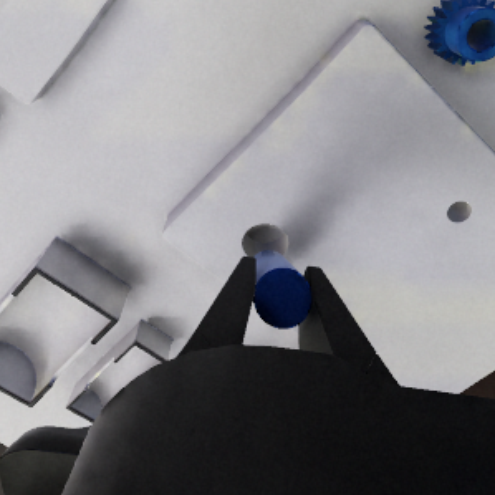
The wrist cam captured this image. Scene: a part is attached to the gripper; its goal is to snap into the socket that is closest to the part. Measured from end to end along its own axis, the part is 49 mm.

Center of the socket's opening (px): [265, 243]
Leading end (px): [268, 271]
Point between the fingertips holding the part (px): [273, 273]
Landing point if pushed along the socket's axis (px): [268, 257]
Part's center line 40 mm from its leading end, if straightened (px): [270, 357]
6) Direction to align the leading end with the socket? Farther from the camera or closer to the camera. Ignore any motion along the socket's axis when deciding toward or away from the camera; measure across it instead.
Closer
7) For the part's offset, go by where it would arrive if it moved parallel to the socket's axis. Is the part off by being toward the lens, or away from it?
Away from the lens, 6.4 mm.
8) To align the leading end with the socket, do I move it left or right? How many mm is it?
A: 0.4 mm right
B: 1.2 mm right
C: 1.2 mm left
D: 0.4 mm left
C
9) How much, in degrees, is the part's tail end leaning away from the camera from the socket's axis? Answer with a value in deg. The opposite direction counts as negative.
-29
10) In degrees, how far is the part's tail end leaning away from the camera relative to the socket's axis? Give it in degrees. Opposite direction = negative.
-29
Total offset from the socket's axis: 6.5 mm
